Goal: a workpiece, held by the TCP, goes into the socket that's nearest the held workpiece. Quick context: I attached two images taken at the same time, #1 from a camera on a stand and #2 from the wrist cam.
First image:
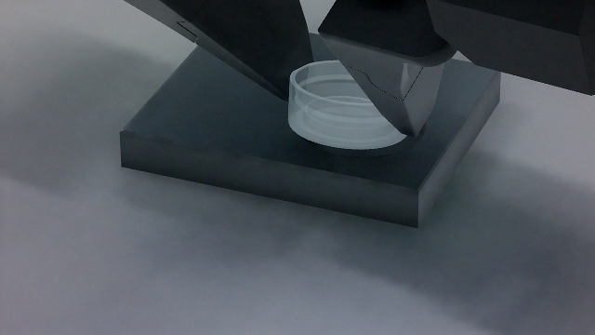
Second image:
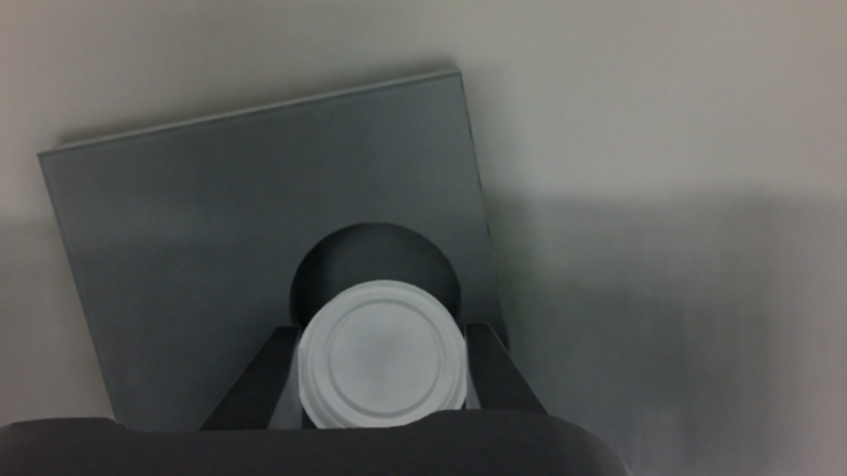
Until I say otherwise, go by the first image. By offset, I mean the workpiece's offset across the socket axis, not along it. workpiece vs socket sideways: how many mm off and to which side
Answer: 3 mm, left

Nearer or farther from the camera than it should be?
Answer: nearer

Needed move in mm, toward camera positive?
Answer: -9 mm

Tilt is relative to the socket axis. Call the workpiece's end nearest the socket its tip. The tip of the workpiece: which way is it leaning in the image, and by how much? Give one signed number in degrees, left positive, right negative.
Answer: 4°

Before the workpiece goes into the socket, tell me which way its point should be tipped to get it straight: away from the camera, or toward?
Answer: Away

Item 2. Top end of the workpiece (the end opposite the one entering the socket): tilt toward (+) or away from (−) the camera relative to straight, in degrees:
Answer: -9°

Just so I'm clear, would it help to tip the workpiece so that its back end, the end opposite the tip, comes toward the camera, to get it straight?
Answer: Yes
